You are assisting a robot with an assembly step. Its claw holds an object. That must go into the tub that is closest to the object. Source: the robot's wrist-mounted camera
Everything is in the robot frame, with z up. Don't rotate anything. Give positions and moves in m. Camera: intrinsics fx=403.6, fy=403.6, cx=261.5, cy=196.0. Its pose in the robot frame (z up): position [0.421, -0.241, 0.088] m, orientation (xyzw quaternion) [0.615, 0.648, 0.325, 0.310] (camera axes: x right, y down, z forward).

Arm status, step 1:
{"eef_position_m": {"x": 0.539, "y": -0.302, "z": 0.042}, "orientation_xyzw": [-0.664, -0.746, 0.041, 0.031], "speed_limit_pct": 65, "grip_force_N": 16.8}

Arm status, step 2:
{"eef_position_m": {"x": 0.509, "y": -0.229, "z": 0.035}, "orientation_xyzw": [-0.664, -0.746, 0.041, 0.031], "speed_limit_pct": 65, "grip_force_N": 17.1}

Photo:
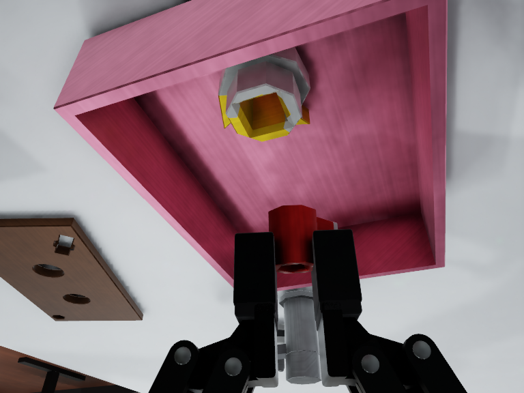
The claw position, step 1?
{"x": 0.539, "y": -0.302, "z": 0.042}

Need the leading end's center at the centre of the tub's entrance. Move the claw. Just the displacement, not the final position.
{"x": -0.001, "y": -0.001, "z": -0.002}

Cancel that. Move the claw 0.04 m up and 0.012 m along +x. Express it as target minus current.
{"x": 0.012, "y": 0.000, "z": 0.040}
